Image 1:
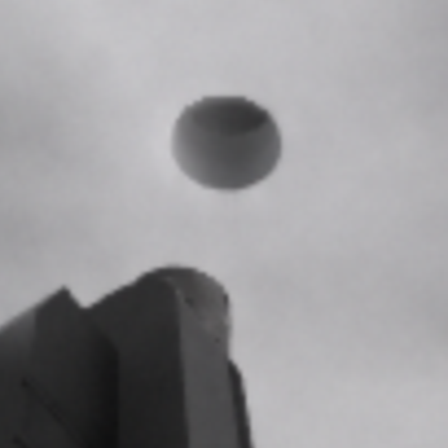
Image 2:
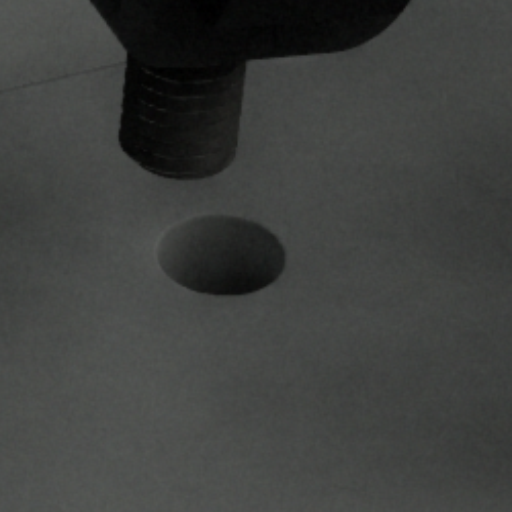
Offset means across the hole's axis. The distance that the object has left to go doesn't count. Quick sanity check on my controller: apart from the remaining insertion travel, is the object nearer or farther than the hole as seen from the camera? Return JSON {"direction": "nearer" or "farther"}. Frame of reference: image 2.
{"direction": "nearer"}
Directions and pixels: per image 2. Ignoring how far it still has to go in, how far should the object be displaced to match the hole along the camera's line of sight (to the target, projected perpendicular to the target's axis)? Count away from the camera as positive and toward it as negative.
+6 mm
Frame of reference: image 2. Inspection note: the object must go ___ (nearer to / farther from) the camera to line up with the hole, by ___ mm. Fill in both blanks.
Farther from, 6 mm
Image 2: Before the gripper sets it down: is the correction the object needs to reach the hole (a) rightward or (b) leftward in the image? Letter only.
a
